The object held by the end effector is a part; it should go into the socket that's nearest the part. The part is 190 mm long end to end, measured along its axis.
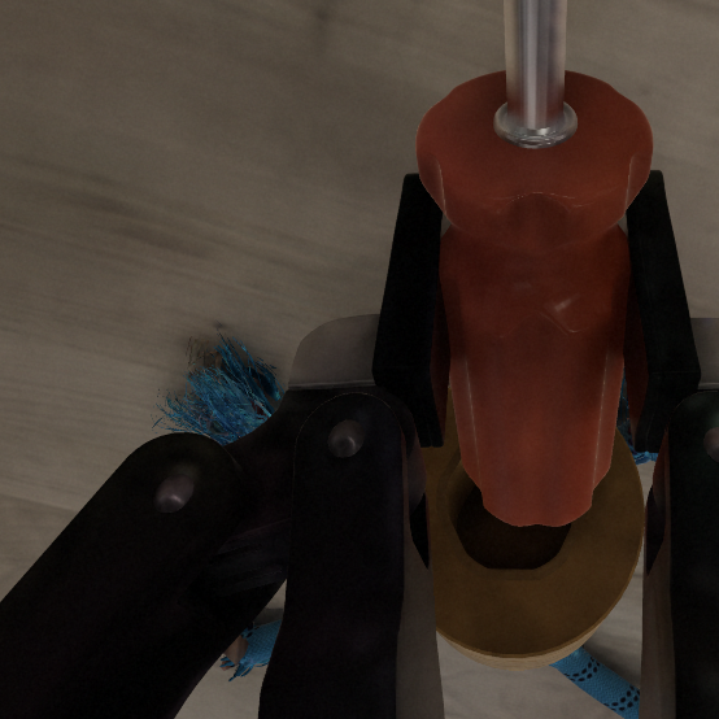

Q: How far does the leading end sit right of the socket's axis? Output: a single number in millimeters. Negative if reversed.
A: 5.3

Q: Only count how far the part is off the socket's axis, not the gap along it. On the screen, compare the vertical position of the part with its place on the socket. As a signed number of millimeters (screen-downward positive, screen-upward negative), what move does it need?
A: +0.8 mm

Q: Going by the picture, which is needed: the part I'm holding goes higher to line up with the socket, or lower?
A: lower

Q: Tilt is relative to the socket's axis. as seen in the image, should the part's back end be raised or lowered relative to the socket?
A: it should be lowered.
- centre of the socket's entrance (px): (512, 496)
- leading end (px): (536, 462)
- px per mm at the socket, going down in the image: 4.7

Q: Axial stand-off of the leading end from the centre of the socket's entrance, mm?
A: Can't tell exactly from nearly end-on: probably 13 to 31 mm. A look from the side would help.
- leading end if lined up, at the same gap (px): (510, 466)
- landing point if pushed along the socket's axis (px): (534, 492)
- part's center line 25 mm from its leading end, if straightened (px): (537, 420)
